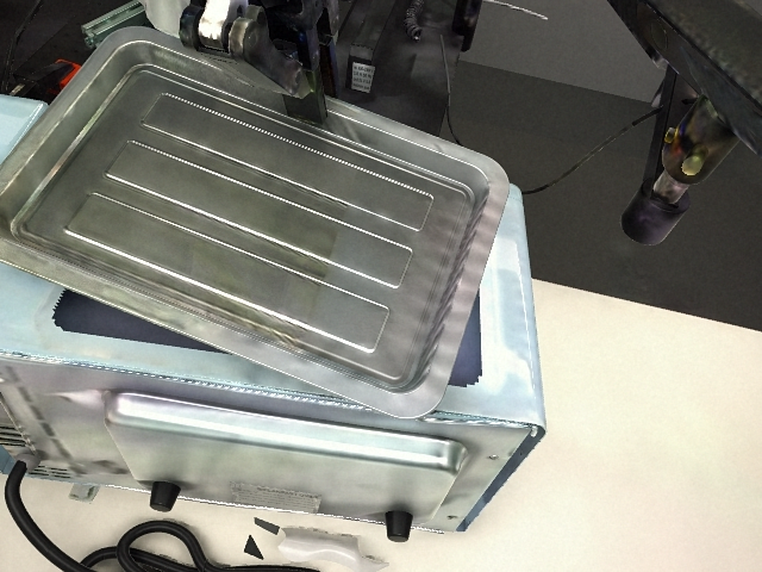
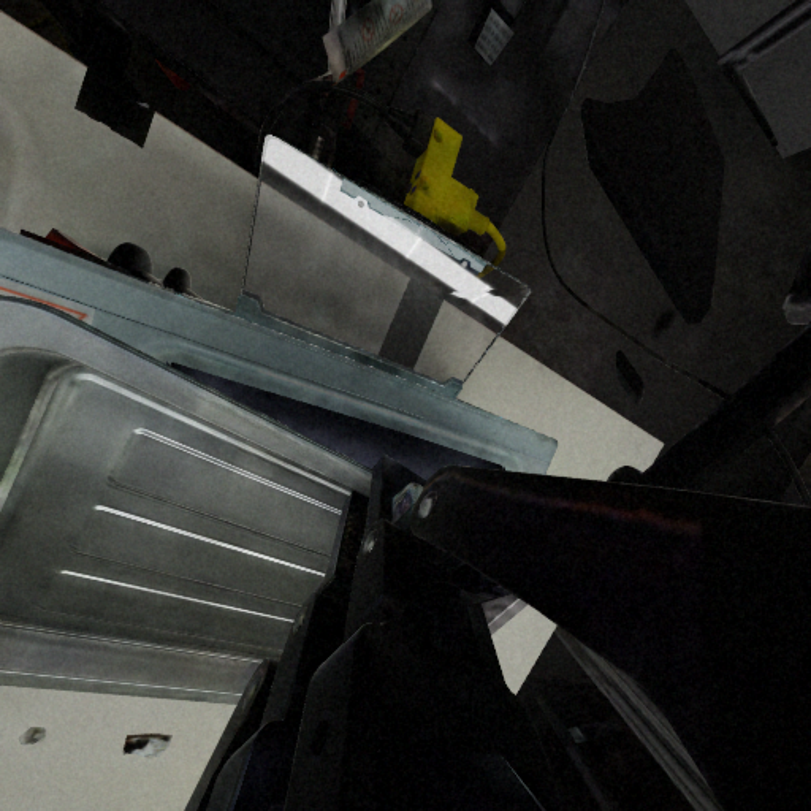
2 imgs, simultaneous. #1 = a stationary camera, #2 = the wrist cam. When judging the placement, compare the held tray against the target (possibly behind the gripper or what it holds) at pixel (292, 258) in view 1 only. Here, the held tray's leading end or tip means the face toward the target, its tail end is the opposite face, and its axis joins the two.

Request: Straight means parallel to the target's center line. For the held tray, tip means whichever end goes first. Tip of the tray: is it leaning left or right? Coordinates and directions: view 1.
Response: Right.

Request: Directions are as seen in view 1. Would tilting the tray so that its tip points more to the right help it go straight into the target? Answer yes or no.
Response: no

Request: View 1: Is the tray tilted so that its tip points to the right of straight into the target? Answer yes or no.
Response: yes

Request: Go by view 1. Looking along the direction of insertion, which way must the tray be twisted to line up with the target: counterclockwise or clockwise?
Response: counterclockwise

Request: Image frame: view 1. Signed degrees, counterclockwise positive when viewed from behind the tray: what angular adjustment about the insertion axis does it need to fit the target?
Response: +14

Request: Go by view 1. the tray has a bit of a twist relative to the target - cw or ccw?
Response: cw

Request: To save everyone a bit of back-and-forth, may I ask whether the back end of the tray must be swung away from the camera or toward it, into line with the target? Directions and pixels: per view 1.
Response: Away

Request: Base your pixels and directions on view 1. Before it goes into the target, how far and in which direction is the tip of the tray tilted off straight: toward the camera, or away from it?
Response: 13° away from the camera

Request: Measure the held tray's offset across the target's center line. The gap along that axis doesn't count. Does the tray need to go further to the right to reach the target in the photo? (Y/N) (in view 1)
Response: Y

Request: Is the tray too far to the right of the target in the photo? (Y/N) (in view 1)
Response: N

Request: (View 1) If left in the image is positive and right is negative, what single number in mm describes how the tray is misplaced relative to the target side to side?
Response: +17.4 mm

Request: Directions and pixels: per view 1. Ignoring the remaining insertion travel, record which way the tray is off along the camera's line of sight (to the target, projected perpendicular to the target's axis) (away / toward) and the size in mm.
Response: Toward, 2.2 mm
